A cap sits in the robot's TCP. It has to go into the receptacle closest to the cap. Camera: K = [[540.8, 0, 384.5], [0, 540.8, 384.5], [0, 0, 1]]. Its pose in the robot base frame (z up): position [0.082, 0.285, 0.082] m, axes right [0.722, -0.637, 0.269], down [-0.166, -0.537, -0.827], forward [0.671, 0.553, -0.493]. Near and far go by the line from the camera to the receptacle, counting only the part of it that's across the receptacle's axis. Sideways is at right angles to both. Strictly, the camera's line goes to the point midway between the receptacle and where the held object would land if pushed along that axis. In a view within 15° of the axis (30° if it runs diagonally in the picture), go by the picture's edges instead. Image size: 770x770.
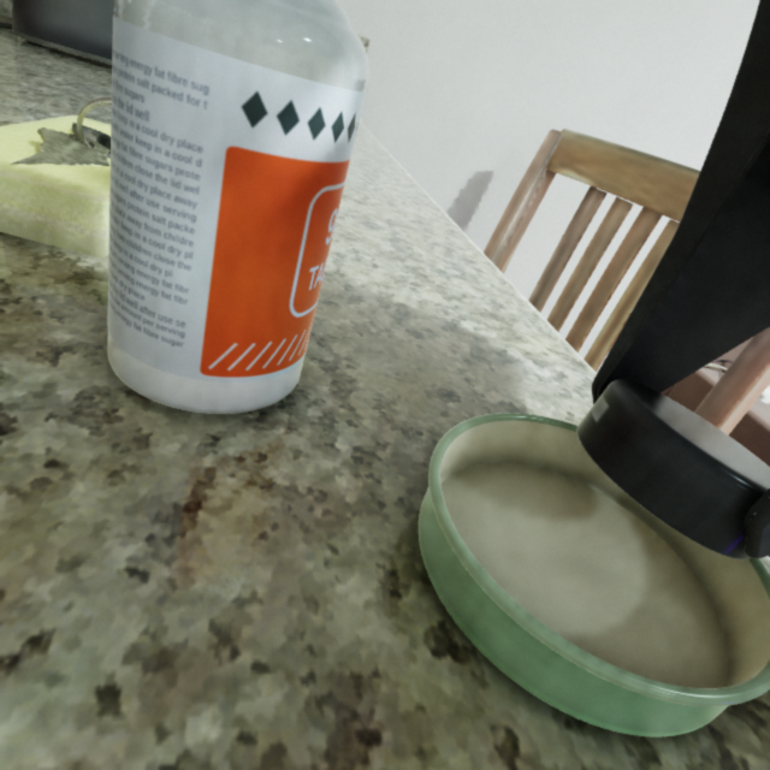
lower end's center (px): (658,485)
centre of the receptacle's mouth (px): (601,518)
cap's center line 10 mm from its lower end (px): (690,449)
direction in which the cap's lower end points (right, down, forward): [-0.47, 0.80, 0.37]
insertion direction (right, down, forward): [-0.27, 0.83, 0.49]
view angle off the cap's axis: 76°
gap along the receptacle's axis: 7 mm
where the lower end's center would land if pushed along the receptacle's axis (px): (641,510)
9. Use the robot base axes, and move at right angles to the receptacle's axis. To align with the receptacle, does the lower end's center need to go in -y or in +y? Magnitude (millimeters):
+y, 4 mm
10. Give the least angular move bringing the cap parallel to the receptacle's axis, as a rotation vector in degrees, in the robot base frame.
[-4, -13, 0]
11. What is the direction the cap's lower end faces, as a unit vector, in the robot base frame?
[-0.22, 0.07, -0.97]
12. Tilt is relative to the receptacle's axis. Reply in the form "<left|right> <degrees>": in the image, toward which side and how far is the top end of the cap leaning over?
right 6
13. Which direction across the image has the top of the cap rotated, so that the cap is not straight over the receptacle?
Right
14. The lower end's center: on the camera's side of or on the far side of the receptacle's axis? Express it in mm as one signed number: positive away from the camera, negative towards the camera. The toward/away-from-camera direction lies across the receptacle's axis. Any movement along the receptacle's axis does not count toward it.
12
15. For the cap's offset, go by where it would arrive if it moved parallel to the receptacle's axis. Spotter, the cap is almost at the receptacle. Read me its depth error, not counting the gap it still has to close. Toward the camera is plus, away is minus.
-12 mm
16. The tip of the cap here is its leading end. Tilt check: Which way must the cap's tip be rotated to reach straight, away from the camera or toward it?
The tip must be rotated 12° away from the camera.
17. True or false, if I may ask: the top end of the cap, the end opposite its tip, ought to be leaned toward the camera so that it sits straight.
True
